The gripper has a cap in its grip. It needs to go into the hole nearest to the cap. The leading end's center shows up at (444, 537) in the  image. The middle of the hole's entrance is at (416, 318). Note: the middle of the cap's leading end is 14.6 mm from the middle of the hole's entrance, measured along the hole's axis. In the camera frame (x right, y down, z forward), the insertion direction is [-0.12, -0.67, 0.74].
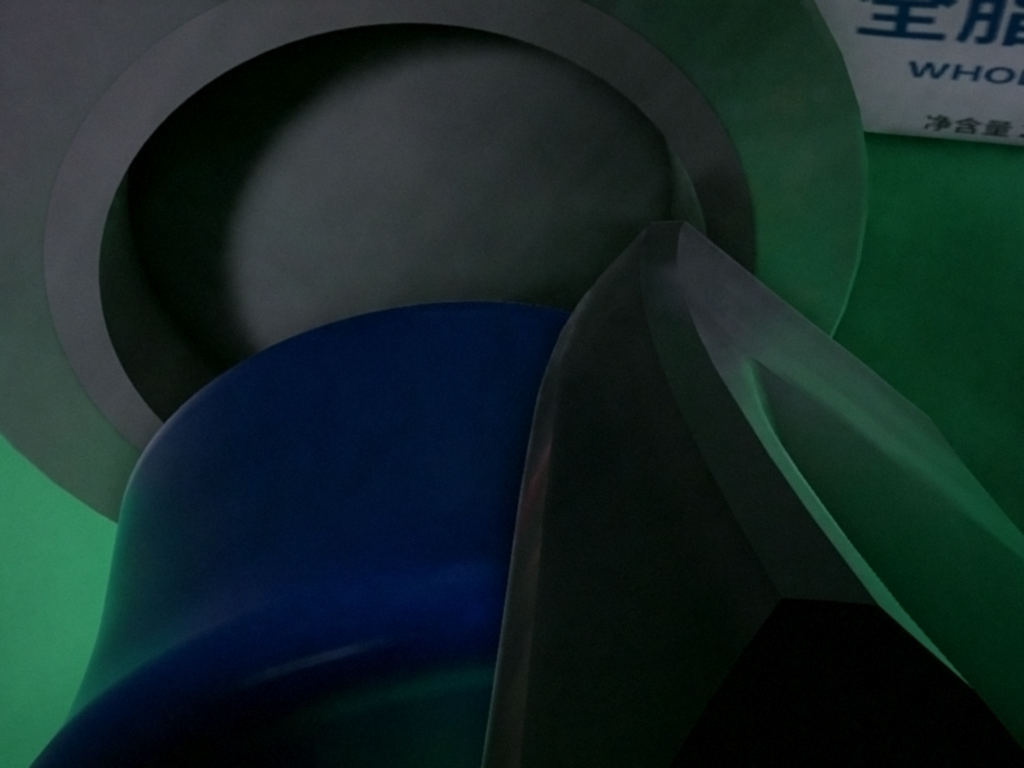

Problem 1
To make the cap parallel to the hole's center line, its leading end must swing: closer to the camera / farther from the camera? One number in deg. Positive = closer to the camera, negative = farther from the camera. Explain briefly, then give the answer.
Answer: If it were straight, the cap would be seen about 51° from end-on
It's seen about 52° from end-on
Its back end leans 52 - 51 = 1° farther from the camera, so its leading end points closer to the camera
=> -1
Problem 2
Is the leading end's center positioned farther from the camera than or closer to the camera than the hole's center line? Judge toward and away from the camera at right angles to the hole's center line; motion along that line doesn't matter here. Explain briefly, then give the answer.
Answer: Leading end at (444, 537), hole at (416, 318)
Gap along the axis ≈ 14.6 mm
Pushed straight in, it lands at (432, 398)
Its miss has a component of 80.8 px farther from the camera
Scale that way ≈ 9.67 px/mm
Offset = 80.8 / 9.67 = 8.4 mm
=> farther
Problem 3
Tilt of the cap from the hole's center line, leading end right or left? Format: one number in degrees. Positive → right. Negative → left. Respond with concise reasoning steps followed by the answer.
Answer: Leading end at (444, 537)
10 mm back along its center line: (461, 662)
If it were straight, that would be at (455, 662)
The difference has a component of 6.6 px right
At about 15.92 px/mm, that's 6.6 / 15.92 = 0.4 mm
Its back end leans asin(0.4 / 10) = 2° that way, so its leading end points left
=> -2
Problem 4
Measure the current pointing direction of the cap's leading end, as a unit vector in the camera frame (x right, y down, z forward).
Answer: [-0.16, -0.67, 0.72]
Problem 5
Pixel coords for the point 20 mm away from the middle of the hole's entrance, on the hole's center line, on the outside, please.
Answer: (432, 521)
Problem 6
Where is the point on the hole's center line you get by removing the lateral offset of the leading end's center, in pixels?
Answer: (427, 456)
